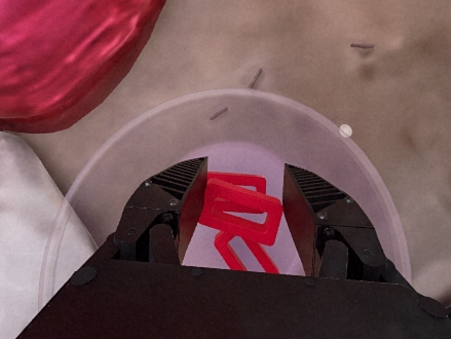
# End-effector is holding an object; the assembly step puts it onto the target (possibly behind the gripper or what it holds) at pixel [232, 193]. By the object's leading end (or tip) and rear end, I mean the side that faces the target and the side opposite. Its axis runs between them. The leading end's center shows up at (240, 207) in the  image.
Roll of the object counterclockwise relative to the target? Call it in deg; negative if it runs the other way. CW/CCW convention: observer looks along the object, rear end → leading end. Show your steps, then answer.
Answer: Across its leading end, its midline runs from (204, 195) to (276, 218)
Matched to the target, that would run from (202, 203) to (278, 210)
So it's rolled about 13° clockwise
Answer: -13
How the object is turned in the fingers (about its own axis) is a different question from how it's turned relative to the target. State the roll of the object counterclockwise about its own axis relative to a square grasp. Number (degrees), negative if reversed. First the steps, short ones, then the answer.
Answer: Across its leading end, its midline runs from (204, 195) to (276, 218)
Square in the fingers, that would run from (202, 203) to (278, 210)
So it's rolled about 12° clockwise
Answer: -12
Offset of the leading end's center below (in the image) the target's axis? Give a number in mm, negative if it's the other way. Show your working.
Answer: Leading end at (240, 207), target at (232, 193)
Gap along the axis ≈ 22.9 mm
Pushed straight on, it lands at (239, 197)
Its miss has a component of 4.1 px toward the bottom of the picture
Scale that way ≈ 1.55 px/mm
Offset = 4.1 / 1.55 = 2.6 mm
Answer: +2.6
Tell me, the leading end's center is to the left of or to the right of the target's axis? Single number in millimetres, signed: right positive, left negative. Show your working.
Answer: Leading end at (240, 207), target at (232, 193)
Gap along the axis ≈ 22.9 mm
Pushed straight on, it lands at (239, 197)
Its miss has a component of 6.4 px right
Scale that way ≈ 1.45 px/mm
Offset = 6.4 / 1.45 = 4.4 mm
Answer: +4.4
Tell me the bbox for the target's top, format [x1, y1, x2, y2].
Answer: [197, 172, 267, 215]
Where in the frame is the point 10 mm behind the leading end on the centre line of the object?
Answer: (240, 214)
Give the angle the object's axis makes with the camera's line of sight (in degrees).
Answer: 22
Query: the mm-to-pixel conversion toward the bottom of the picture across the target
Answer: 1.6
